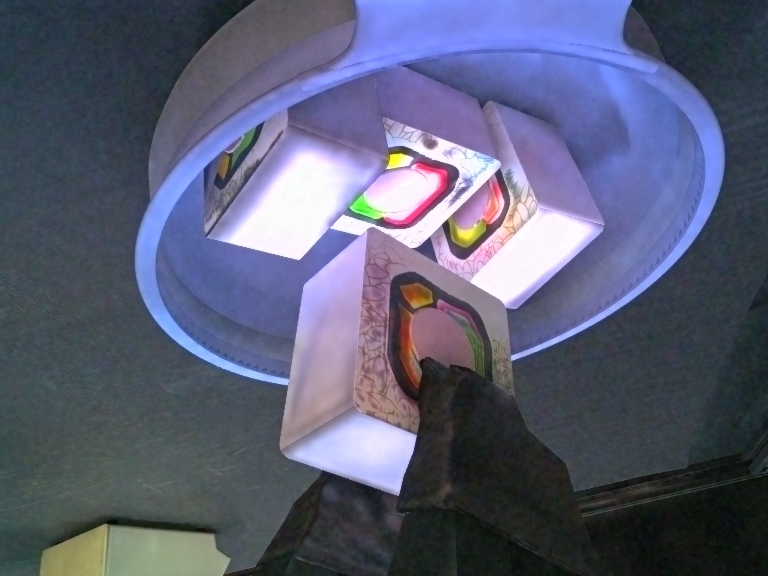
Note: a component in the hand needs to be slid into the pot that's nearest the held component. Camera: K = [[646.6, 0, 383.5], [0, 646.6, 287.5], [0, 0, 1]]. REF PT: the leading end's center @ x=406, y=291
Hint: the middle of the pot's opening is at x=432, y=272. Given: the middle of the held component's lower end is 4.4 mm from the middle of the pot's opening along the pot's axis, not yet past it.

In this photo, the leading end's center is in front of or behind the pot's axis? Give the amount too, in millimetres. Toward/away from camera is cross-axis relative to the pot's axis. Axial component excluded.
2.2 mm in front

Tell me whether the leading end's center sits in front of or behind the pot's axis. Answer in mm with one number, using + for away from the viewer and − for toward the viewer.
-2.2

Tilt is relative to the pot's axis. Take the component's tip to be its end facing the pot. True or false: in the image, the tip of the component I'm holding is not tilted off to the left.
True

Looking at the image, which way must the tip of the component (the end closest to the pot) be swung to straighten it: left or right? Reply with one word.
left

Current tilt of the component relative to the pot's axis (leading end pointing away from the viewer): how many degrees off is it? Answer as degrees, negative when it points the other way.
9

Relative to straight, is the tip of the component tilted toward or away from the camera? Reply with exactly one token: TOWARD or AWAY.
AWAY

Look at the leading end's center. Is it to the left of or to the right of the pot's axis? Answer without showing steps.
left

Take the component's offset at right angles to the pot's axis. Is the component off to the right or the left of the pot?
It's off to the left.

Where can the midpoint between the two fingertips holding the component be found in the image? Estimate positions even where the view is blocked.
x=408, y=391

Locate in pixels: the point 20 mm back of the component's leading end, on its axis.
x=404, y=372

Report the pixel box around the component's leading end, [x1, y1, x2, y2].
[304, 222, 505, 345]

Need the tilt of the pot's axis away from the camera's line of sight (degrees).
58

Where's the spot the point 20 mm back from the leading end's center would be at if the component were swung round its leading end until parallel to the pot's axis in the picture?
x=425, y=377

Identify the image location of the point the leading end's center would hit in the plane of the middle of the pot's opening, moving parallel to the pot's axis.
x=402, y=273
